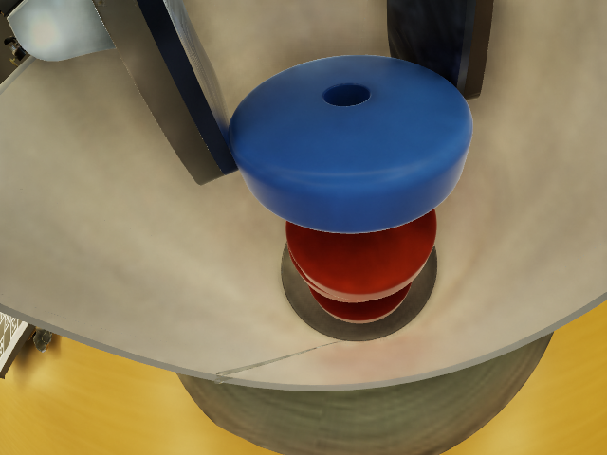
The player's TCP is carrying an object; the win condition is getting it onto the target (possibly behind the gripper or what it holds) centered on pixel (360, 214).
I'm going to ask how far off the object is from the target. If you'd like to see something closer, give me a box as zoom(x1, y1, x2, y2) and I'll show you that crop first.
zoom(130, 60, 490, 420)
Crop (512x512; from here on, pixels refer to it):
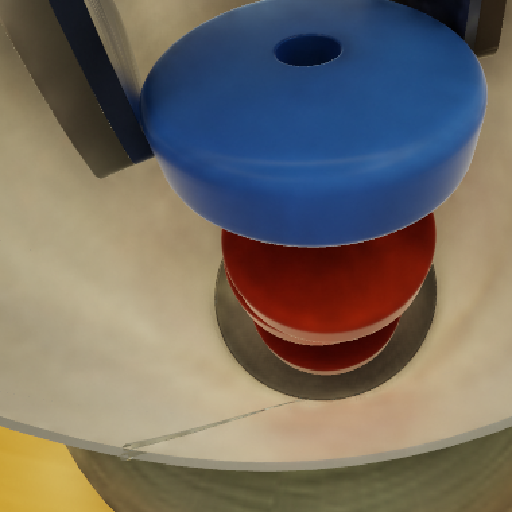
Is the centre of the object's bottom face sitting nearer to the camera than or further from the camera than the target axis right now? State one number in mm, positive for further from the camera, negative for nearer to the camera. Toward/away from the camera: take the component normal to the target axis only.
0
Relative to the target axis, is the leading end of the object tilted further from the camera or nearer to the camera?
Nearer
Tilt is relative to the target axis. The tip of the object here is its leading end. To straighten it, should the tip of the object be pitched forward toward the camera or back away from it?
The tip should be pitched back away from the camera.
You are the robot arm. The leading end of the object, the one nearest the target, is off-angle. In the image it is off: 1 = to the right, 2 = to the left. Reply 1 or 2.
2
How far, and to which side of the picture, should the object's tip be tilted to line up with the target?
2° to the right
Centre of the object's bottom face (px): (315, 121)
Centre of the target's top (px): (327, 219)
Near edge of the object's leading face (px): (330, 254)
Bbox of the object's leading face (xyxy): [166, 48, 469, 253]
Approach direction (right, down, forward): [0.23, 0.47, 0.86]
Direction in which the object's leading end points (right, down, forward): [0.19, 0.56, 0.81]
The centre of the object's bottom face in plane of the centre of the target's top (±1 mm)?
No
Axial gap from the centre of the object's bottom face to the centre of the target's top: 22 mm
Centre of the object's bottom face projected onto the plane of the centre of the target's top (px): (326, 216)
